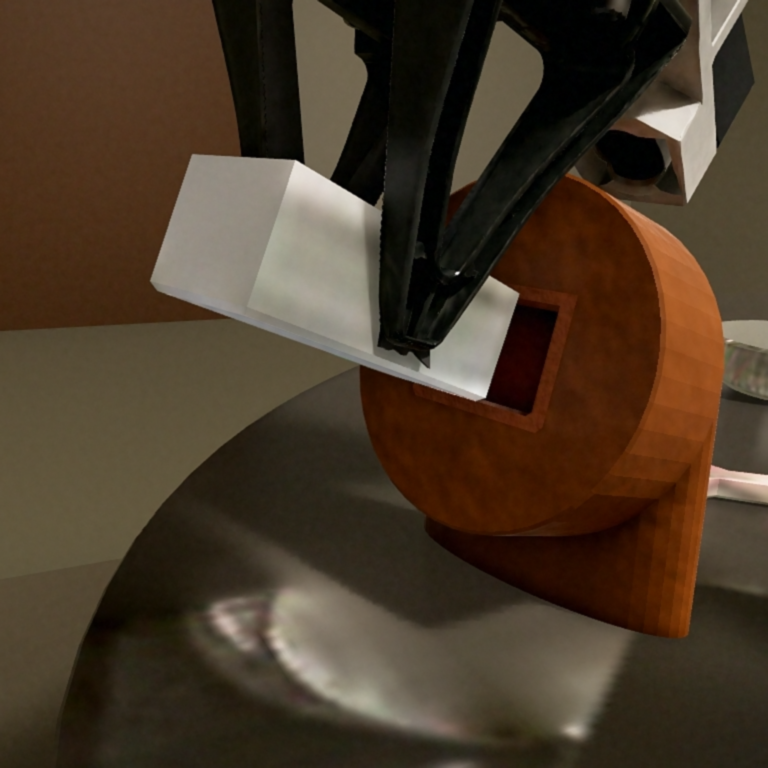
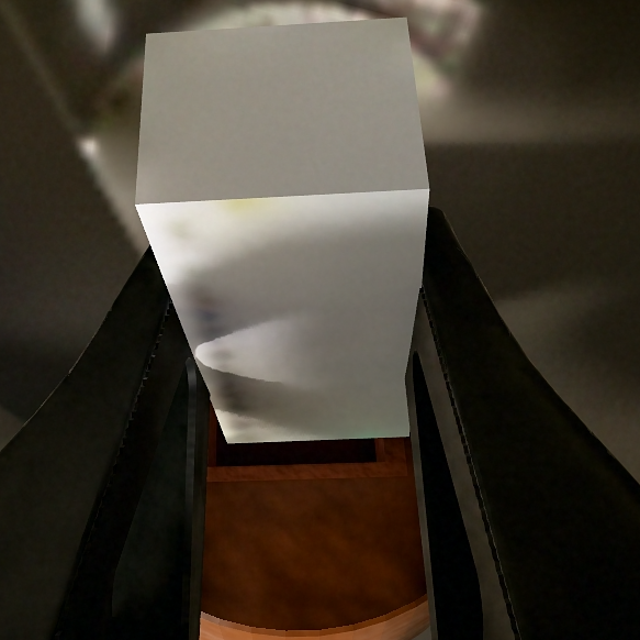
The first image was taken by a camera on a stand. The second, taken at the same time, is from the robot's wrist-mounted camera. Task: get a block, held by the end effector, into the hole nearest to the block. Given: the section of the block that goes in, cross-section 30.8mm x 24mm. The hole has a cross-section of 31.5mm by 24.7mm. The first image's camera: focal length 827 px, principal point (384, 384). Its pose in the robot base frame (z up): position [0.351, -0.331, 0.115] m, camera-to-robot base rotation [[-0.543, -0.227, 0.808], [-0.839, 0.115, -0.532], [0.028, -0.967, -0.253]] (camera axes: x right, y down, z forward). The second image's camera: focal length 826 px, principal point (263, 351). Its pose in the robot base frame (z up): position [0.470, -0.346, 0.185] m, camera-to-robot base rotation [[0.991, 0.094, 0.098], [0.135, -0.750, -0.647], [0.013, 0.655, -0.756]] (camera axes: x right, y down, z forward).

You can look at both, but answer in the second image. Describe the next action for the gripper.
Tilt the block's tail end 5.4° further from the camera, pivoting on its leading end. Shift the block 4 mm to the left. Then guide it straight in.
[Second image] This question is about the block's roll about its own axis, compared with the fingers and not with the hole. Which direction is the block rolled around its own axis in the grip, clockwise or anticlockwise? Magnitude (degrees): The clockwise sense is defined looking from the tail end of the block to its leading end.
Anticlockwise, 0.8°
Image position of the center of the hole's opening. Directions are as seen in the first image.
(488, 348)
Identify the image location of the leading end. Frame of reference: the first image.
(446, 335)
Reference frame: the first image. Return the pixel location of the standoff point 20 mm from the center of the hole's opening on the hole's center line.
(431, 332)
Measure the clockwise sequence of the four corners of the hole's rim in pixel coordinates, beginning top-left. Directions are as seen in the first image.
(450, 285), (560, 305), (530, 417), (424, 385)
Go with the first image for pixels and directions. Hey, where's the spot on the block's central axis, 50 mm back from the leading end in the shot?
(279, 260)
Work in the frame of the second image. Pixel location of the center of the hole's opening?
(294, 403)
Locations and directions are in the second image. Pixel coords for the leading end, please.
(314, 374)
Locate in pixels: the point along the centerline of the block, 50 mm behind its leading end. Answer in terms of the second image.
(311, 198)
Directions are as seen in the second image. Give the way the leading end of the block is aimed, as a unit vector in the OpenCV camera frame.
[0.06, 0.45, 0.89]
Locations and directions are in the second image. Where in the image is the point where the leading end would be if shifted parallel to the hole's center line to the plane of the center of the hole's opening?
(313, 404)
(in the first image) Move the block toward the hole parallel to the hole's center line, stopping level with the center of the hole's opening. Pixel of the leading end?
(476, 343)
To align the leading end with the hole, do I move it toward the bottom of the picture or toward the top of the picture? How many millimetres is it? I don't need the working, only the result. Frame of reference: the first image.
0 mm
